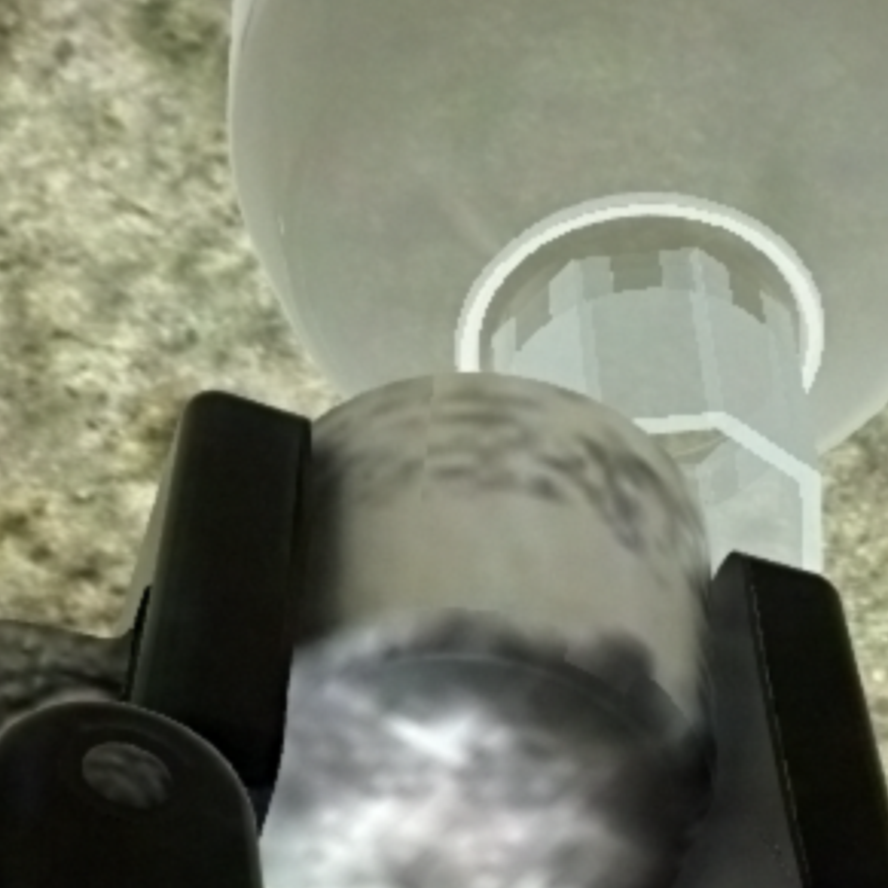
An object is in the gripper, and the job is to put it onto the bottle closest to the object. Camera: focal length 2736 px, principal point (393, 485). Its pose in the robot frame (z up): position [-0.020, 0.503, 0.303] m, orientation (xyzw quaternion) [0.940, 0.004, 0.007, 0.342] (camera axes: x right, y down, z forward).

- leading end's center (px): (477, 561)
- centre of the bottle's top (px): (664, 539)
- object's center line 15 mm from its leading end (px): (465, 728)
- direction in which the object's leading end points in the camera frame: [0.07, -0.61, 0.79]
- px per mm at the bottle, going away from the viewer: 10.8
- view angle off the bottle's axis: 41.5°

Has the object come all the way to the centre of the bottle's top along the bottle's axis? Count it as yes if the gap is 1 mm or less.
no
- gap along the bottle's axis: 16.4 mm
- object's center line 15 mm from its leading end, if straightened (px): (486, 735)
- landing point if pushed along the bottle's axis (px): (469, 396)

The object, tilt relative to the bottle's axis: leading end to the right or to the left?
right

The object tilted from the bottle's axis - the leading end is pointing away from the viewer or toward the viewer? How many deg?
2.5° away

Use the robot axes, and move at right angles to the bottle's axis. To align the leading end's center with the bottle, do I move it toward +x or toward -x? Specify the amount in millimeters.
13.8 mm +x

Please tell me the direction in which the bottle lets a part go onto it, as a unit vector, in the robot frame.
[0.00, 0.00, -1.00]

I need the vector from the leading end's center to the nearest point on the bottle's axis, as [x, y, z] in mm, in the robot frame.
[13.8, -12.5, 0.0]

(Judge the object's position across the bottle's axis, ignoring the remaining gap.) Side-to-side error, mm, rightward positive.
-12.2 mm

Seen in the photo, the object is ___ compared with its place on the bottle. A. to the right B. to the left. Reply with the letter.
B

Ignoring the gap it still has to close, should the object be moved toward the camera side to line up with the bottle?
No

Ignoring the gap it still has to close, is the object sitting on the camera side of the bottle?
Yes

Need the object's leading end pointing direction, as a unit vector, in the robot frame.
[0.08, -0.03, -1.00]
